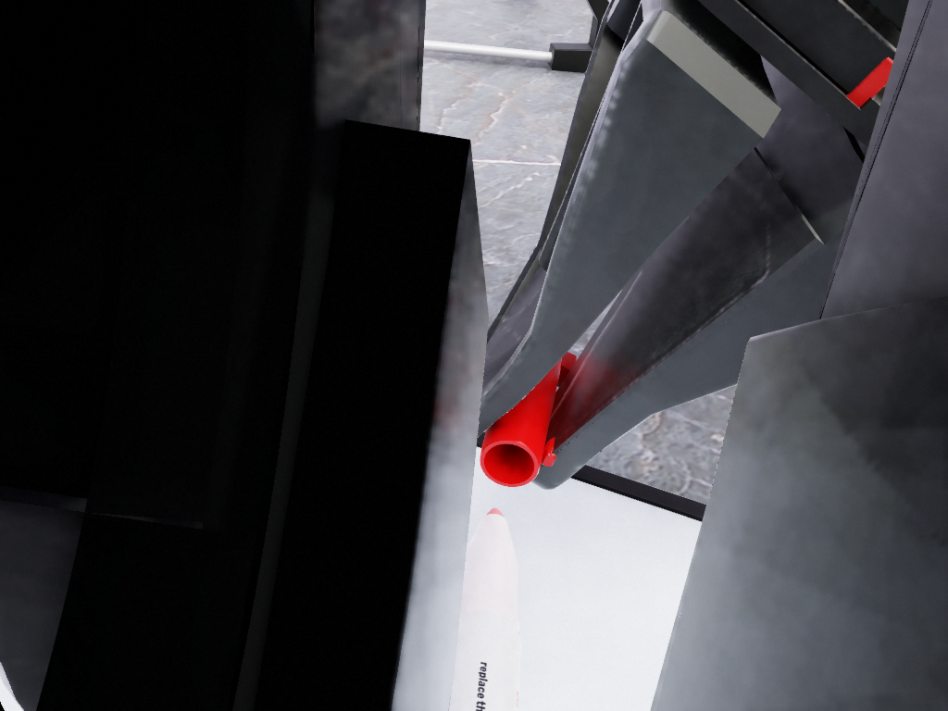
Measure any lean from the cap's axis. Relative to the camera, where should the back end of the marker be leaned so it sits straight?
Away from the camera
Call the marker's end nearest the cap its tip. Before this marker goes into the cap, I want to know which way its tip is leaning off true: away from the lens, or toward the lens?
Away from the lens
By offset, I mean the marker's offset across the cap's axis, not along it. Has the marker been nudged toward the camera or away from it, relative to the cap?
Toward it
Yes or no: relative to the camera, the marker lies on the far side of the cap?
No
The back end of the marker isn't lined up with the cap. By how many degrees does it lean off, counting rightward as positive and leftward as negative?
+4°
